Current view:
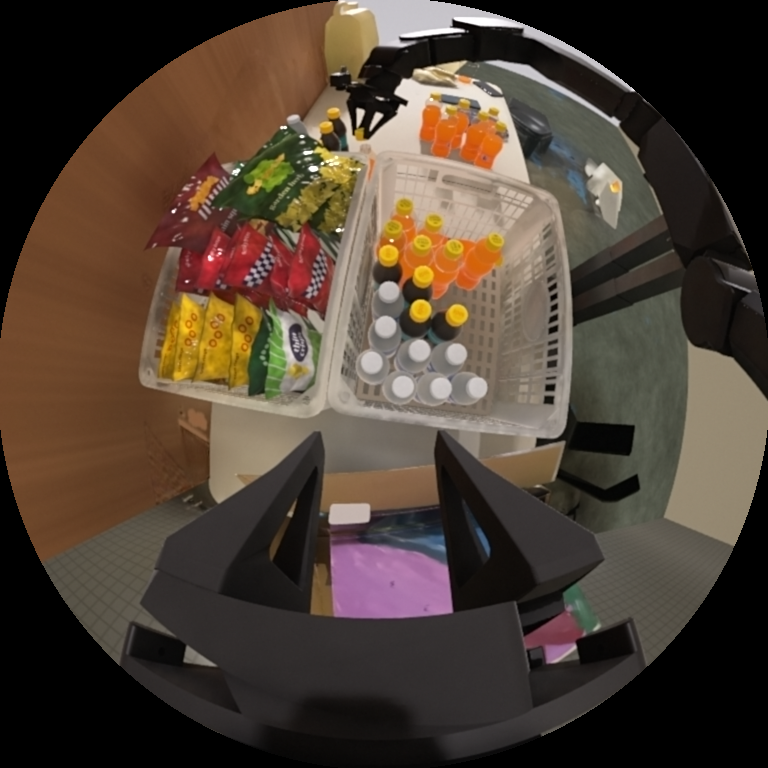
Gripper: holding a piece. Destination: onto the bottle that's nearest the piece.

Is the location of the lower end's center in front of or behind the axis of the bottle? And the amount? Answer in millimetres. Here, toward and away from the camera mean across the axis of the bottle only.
Can't tell exactly from this view: probably between 15 mm in front and 1 mm behind. I'd look again from closer, or from another side.
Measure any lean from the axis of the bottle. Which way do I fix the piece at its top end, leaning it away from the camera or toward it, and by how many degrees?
Toward the camera, 12°
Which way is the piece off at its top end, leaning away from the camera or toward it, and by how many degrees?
Away from the camera, 12°
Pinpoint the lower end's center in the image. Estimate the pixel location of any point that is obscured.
(363, 138)
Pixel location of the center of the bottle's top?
(365, 146)
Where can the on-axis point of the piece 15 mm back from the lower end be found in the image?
(362, 132)
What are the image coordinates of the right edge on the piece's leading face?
(370, 137)
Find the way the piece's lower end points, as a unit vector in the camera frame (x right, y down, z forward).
[0.02, 0.24, 0.97]
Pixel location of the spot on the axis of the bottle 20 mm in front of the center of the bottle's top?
(365, 139)
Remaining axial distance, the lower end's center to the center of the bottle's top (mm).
Unclear from this far: roughly 0 to 59 mm. A closer look would settle it.
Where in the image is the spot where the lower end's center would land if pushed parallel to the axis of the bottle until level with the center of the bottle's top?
(363, 147)
